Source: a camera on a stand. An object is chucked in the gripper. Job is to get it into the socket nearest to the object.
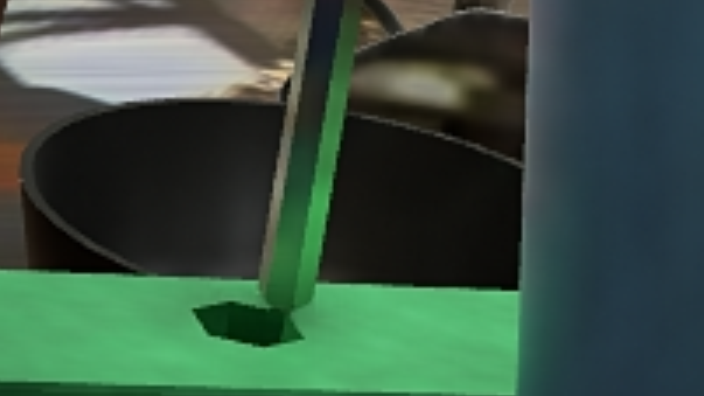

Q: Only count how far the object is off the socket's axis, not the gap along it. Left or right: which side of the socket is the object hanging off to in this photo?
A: right
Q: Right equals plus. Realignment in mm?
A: -2.5 mm
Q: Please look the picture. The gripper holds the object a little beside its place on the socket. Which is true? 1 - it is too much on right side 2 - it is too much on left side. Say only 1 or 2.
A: 1
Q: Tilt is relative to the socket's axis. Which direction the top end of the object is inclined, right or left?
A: It is inclined to the left.
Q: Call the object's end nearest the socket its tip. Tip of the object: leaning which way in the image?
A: Right
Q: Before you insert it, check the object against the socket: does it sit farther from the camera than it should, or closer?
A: Farther
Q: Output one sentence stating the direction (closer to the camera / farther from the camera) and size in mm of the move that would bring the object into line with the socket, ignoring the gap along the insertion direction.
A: Move it 5.0 mm closer to the camera.
